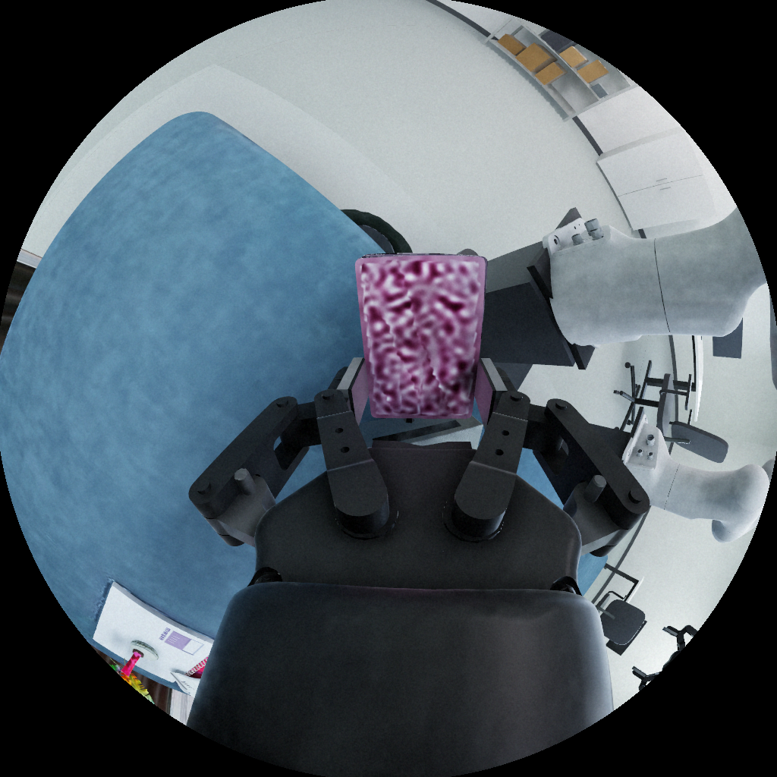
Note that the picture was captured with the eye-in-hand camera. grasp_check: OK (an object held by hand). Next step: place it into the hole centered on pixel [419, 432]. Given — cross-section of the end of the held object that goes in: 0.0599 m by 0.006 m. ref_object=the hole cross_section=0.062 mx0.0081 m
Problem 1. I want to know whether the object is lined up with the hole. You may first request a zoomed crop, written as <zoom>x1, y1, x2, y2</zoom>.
<zoom>250, 220, 570, 540</zoom>
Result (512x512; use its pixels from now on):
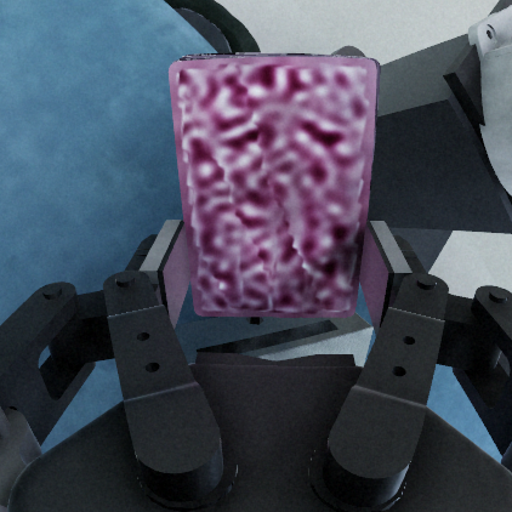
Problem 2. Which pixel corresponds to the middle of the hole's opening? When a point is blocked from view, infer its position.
[271, 339]
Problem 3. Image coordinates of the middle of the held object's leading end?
[274, 313]
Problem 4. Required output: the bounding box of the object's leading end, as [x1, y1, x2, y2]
[195, 306, 350, 318]
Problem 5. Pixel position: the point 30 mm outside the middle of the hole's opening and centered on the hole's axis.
[278, 272]
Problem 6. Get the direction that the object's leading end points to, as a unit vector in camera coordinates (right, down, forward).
[0.05, 0.85, 0.53]
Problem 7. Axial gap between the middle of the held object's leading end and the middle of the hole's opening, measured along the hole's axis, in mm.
16 mm
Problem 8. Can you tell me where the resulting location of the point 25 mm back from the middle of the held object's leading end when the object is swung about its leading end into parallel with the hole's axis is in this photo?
[280, 251]
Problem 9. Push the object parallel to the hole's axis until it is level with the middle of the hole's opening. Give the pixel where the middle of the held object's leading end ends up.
[270, 347]
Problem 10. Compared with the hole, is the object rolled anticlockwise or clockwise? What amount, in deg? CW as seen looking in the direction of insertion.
27.7° clockwise
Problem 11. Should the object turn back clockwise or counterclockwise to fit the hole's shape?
counterclockwise
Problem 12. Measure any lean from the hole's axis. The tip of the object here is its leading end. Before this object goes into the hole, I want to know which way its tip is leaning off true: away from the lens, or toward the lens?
Away from the lens
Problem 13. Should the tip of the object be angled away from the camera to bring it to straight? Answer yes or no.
no
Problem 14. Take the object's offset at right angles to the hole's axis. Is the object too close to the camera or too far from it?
Too close
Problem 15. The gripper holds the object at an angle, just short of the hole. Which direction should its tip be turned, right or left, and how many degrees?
Left, 3.3 degrees
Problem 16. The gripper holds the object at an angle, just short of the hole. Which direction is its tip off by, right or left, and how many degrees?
Right, 3.3 degrees
